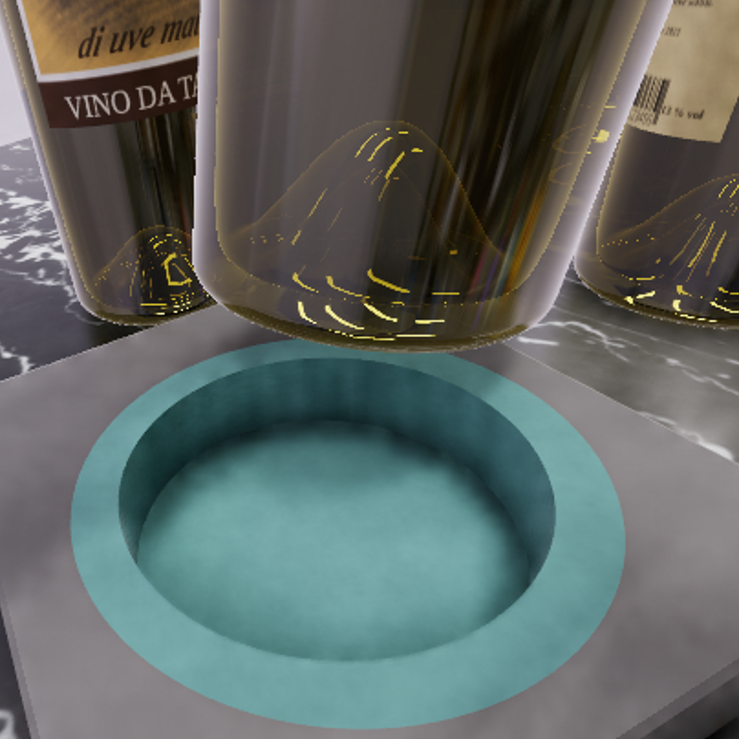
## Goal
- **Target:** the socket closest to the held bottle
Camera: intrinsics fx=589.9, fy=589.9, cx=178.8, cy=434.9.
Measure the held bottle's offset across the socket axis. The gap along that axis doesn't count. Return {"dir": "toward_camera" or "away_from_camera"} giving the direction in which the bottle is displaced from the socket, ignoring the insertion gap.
{"dir": "away_from_camera"}

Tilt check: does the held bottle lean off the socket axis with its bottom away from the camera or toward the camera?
toward

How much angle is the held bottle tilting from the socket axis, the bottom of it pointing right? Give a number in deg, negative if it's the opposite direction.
-8

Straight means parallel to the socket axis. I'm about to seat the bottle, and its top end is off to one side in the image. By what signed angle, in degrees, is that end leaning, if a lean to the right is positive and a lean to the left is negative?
8°
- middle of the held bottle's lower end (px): (359, 285)
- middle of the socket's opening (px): (318, 470)
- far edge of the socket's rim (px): (325, 357)
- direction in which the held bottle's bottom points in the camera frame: [-0.02, 0.82, 0.57]
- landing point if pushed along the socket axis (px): (356, 340)
